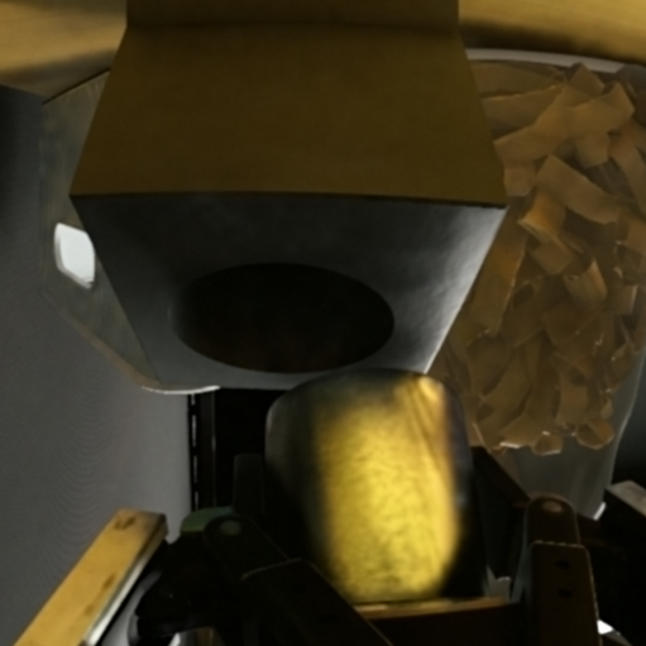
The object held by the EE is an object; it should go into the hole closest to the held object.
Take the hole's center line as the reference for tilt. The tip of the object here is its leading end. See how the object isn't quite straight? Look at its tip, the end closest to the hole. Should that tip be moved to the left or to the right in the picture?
Right
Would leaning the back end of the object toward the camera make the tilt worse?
Yes
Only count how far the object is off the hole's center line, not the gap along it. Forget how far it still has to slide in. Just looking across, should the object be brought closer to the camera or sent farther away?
closer
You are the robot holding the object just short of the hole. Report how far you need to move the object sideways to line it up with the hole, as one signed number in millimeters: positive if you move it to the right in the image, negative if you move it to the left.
-23.2 mm
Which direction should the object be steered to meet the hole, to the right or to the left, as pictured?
It should be steered to the left.
